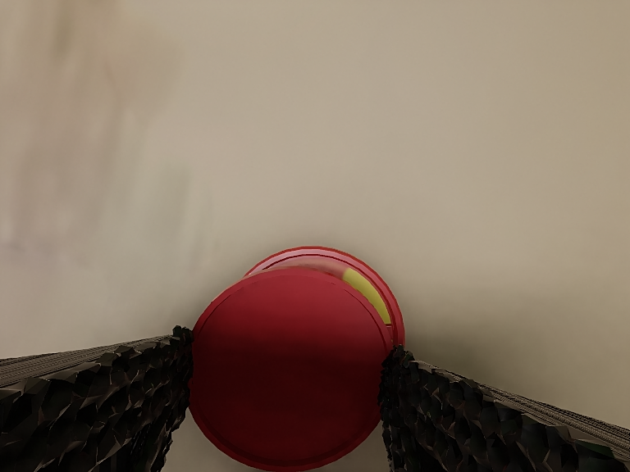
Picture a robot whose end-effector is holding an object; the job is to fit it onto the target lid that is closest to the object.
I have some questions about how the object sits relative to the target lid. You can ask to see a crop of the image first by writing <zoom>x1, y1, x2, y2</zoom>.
<zoom>120, 112, 480, 472</zoom>
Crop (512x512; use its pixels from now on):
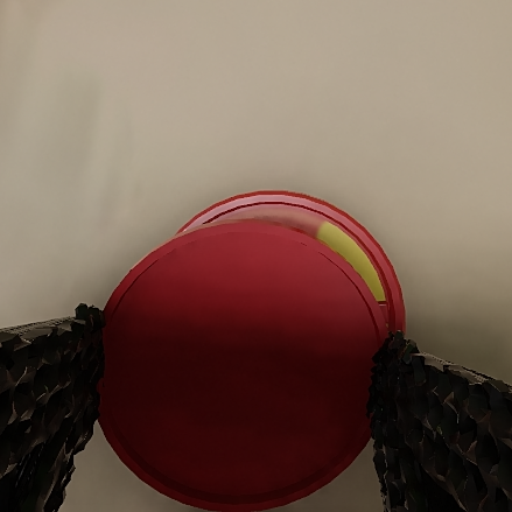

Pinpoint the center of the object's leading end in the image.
x=243, y=359

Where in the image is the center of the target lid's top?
x=272, y=323

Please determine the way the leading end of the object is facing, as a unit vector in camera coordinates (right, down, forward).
[-0.07, -0.10, 0.99]

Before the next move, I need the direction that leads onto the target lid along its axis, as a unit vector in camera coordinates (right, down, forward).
[0.06, -0.03, 1.00]

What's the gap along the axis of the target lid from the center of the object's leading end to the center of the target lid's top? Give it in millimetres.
8.1 mm

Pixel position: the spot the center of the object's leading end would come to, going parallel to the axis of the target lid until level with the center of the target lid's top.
x=248, y=343

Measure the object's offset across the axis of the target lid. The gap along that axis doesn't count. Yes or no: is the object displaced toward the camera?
No

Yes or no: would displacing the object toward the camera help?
Yes

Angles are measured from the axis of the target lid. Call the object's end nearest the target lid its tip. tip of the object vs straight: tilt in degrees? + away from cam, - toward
-2.1°

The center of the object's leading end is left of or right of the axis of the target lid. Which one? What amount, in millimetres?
3.4 mm left

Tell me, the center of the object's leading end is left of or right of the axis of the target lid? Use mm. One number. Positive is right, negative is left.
-3.4

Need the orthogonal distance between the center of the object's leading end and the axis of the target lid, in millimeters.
6.0
